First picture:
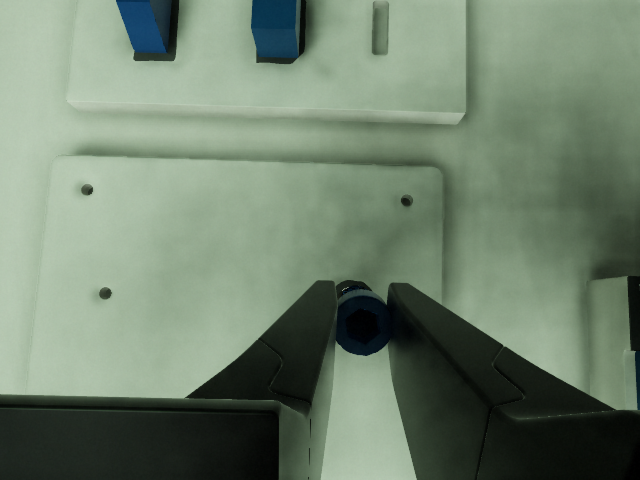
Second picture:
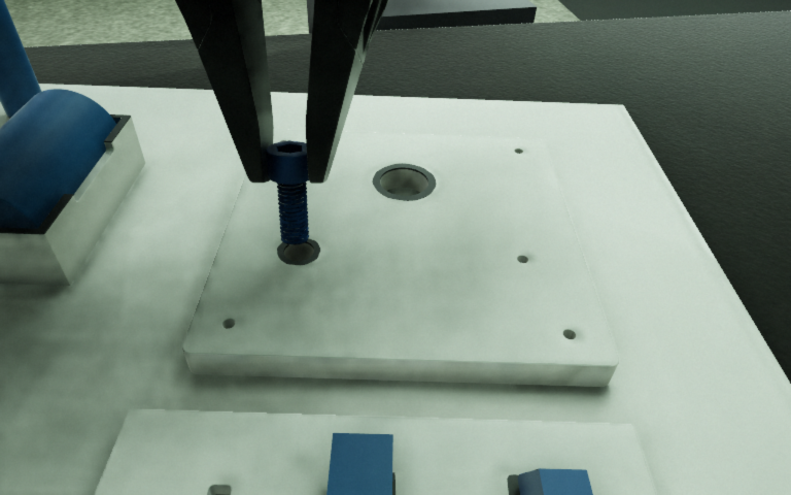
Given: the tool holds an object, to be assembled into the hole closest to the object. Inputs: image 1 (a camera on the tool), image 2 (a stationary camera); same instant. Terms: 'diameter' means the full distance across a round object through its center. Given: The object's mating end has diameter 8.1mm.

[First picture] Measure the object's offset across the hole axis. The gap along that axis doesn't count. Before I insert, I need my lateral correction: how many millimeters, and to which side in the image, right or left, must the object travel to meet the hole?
0.6 mm, left

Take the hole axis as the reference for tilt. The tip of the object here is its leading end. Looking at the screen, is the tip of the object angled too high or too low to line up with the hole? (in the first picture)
Too high

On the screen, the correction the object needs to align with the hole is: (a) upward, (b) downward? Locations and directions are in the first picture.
(b) downward

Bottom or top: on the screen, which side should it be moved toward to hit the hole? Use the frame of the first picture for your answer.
bottom
